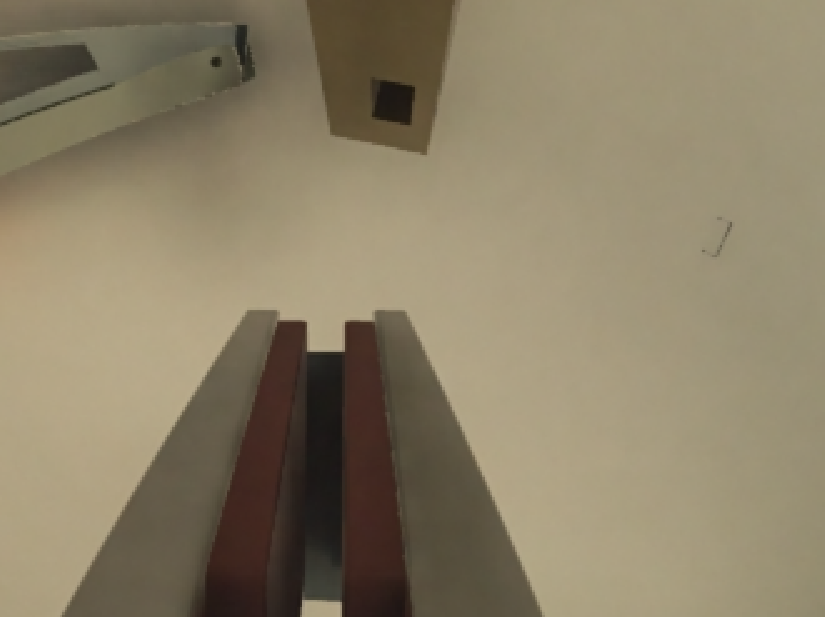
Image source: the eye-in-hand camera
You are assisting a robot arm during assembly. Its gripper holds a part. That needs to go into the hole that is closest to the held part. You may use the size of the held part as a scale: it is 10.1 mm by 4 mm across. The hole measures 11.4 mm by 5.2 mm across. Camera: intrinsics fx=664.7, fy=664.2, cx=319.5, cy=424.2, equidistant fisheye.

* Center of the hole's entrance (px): (392, 103)
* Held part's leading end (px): (331, 353)
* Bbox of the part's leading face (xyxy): [305, 351, 355, 355]
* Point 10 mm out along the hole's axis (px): (374, 174)
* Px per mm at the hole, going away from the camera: 3.4
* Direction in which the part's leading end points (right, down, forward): [0.01, -1.00, -0.06]
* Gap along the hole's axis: 32.7 mm
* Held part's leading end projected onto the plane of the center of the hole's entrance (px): (396, 86)
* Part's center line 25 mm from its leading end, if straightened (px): (278, 573)
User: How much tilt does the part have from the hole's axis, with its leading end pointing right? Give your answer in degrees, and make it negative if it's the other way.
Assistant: -13
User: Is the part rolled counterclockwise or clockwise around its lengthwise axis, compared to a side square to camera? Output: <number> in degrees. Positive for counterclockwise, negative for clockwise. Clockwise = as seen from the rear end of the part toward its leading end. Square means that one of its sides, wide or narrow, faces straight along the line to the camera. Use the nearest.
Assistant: 8
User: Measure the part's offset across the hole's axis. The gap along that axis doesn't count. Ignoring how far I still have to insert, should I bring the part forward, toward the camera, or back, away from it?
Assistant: I should bring it back.
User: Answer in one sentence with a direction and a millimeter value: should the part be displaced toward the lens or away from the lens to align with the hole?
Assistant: It should be displaced 4.7 mm away from the lens.
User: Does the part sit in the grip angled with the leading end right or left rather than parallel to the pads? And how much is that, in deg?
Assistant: 0°
